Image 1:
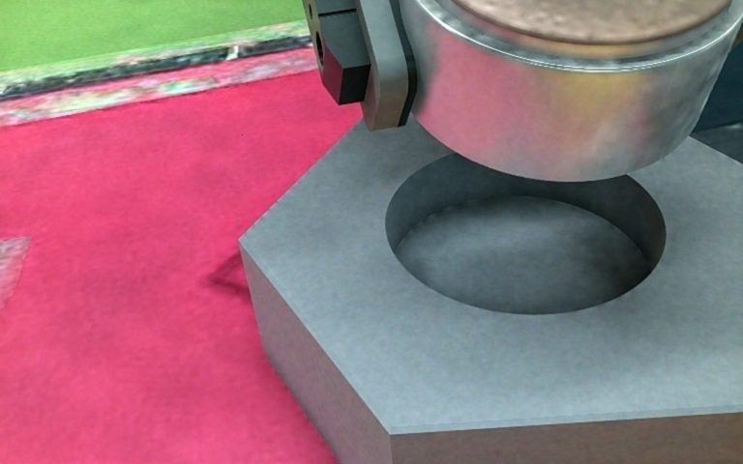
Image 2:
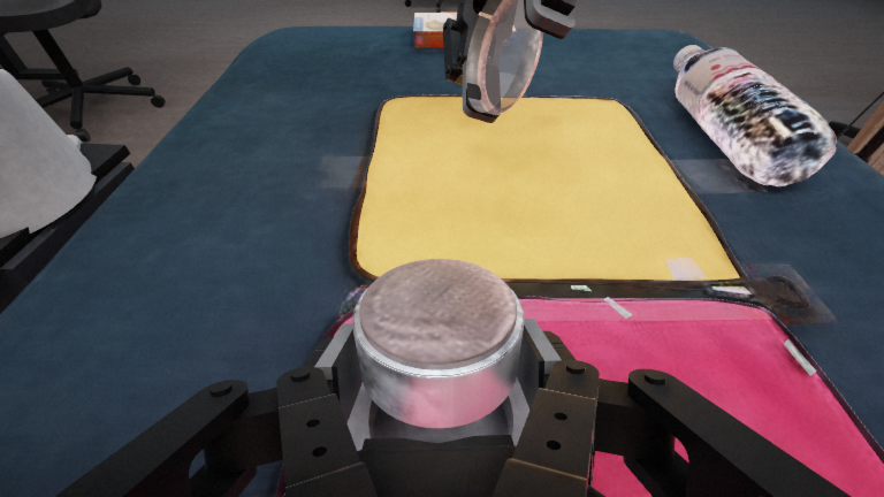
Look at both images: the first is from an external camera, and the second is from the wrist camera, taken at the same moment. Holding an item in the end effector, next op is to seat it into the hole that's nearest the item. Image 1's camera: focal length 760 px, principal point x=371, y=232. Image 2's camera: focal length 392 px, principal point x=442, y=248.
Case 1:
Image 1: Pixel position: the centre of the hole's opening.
x=521, y=217
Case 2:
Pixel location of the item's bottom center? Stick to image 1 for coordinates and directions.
x=546, y=72
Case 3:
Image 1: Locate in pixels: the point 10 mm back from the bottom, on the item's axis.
x=555, y=29
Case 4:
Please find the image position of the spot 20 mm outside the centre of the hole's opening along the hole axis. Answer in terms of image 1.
x=526, y=143
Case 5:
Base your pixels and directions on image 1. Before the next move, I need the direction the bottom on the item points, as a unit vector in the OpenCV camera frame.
[0.00, 0.62, 0.78]
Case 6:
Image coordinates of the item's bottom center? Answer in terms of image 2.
x=439, y=358
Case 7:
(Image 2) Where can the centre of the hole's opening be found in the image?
x=441, y=412
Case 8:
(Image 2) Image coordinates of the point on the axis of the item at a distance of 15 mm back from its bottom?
x=438, y=329
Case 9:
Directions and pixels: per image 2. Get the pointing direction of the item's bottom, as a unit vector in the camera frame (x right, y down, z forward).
[0.01, 0.84, 0.54]
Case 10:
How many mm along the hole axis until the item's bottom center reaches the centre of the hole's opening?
39 mm
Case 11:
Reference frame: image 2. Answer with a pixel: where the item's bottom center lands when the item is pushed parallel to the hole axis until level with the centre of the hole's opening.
x=439, y=401
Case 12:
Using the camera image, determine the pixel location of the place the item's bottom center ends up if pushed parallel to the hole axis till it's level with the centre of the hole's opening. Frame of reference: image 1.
x=533, y=229
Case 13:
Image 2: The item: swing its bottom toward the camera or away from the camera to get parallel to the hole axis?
away
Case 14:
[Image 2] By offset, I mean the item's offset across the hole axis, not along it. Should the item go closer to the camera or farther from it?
Closer
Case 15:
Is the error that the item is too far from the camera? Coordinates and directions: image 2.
Yes
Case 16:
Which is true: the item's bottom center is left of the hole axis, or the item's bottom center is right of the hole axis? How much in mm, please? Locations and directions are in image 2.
left, 1 mm
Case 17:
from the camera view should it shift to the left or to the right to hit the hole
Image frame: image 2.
to the right
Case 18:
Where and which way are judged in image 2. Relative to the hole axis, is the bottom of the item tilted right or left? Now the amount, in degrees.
right, 1 deg
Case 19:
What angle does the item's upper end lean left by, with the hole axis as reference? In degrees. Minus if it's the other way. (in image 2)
1
